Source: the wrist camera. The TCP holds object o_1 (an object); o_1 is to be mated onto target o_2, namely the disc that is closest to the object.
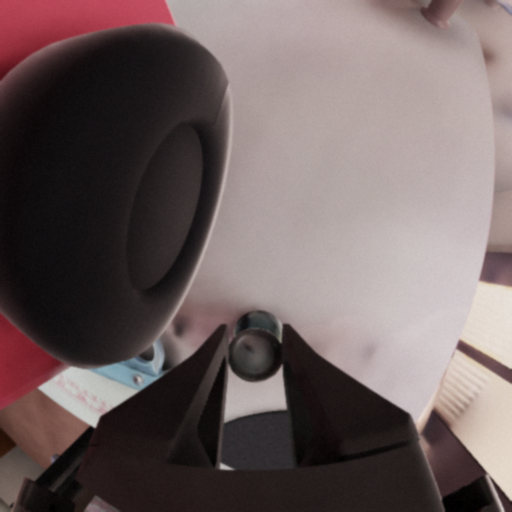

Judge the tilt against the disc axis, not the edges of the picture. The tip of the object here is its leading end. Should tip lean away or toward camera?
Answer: toward
